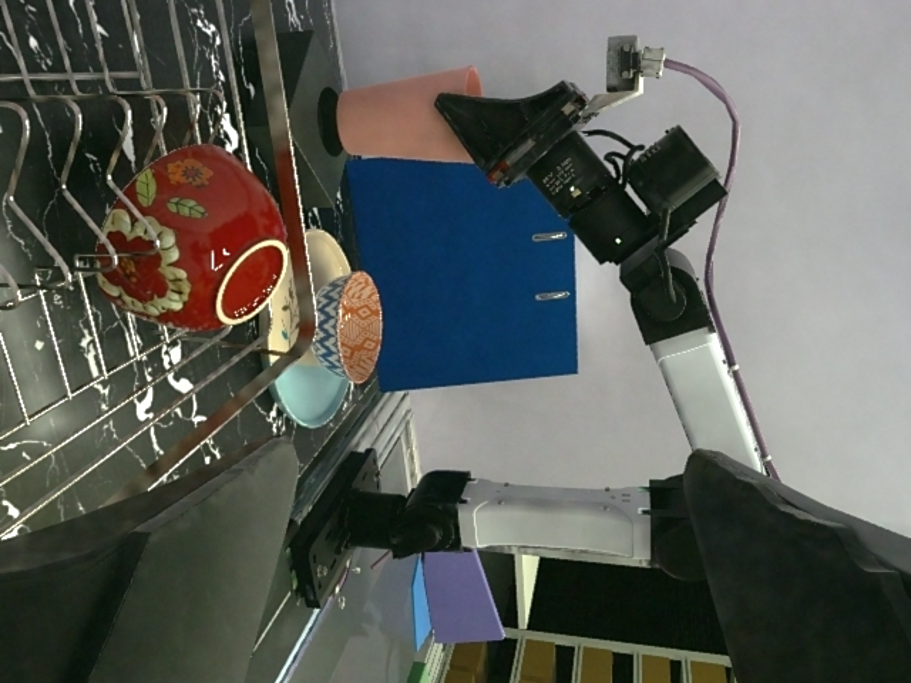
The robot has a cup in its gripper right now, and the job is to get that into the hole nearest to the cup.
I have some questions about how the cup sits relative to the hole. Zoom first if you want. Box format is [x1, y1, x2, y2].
[280, 20, 470, 210]
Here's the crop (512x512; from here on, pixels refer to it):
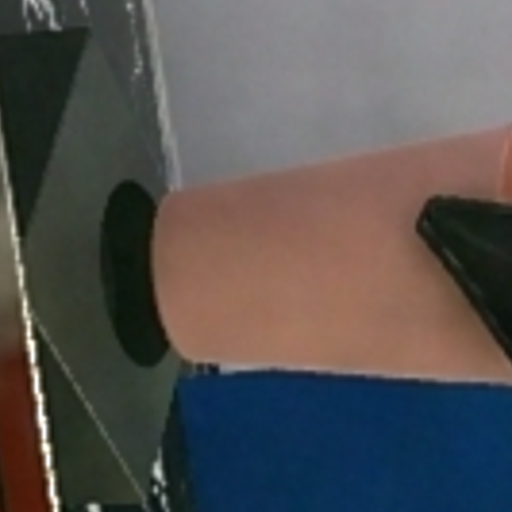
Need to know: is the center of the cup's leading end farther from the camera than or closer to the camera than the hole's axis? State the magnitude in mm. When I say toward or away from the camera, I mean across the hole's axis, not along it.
Can't tell exactly from this view: probably between 10 mm closer and 5 mm farther. I'd look again from closer, or from another side.
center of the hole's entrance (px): (139, 275)
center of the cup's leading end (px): (183, 276)
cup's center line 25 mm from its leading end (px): (247, 273)
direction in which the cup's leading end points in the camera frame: [-0.97, -0.03, 0.24]
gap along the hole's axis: 20 mm
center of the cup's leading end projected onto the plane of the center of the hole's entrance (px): (132, 280)
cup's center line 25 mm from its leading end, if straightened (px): (247, 273)
